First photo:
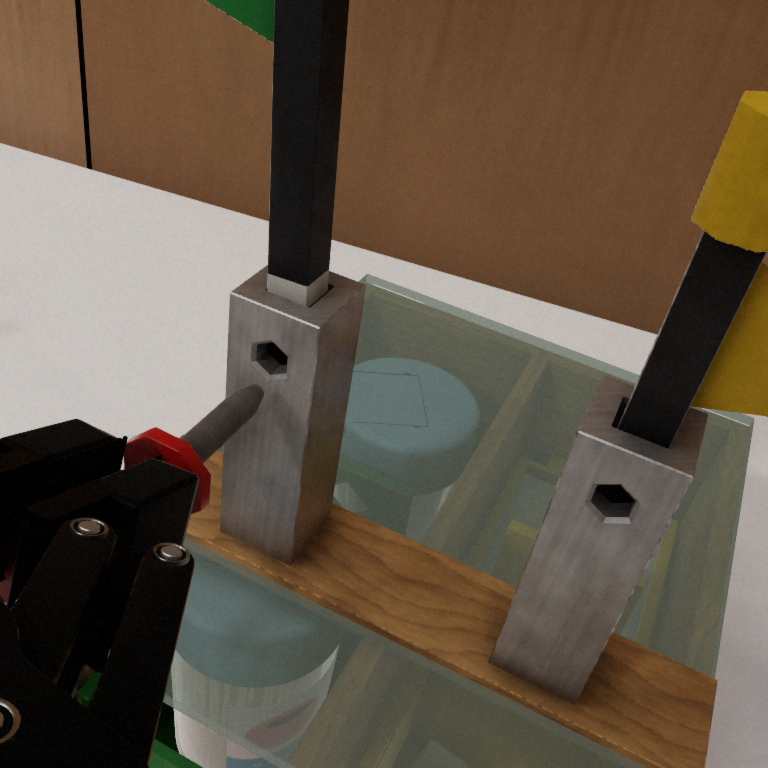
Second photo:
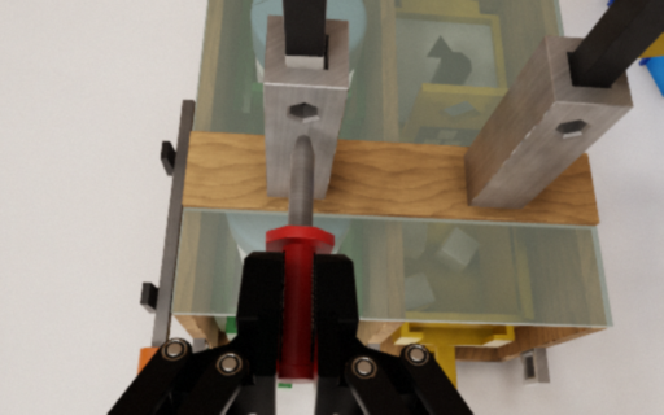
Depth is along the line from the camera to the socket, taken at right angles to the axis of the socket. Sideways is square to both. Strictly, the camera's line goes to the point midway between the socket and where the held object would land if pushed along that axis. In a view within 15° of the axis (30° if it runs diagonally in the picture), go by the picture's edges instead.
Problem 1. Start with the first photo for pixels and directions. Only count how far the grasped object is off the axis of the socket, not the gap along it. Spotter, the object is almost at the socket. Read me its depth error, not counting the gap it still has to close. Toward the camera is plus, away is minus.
-3.8 mm
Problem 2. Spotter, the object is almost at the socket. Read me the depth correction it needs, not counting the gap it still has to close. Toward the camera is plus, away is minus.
+3.8 mm
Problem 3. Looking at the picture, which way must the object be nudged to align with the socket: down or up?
Up
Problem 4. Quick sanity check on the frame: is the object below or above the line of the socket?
Below
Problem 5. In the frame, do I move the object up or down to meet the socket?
up
